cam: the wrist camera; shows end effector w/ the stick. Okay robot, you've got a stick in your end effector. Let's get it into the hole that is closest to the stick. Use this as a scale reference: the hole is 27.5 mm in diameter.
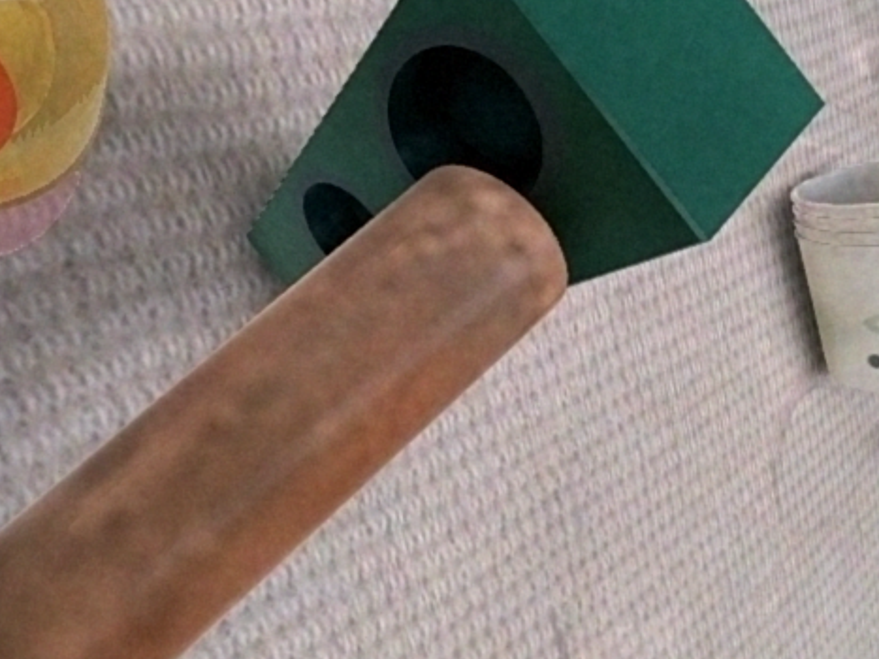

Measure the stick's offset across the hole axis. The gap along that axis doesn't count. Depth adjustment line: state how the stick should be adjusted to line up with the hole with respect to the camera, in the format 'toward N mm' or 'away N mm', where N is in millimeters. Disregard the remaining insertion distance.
away 1.3 mm
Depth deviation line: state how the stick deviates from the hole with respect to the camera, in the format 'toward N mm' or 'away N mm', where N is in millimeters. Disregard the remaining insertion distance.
toward 1.3 mm
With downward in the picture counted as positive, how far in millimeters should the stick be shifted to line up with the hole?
-14.5 mm
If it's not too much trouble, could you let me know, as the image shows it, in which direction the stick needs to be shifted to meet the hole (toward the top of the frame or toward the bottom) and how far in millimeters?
Toward the top of the frame, 14.5 mm
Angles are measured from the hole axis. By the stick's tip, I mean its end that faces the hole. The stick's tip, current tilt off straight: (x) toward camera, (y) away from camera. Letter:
x
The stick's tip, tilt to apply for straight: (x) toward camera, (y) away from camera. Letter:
y
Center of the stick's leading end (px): (488, 240)
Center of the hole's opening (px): (457, 137)
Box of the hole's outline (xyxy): [387, 45, 541, 214]
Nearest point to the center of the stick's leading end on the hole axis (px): (417, 170)
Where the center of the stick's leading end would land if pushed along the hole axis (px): (526, 204)
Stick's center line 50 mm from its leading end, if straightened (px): (229, 482)
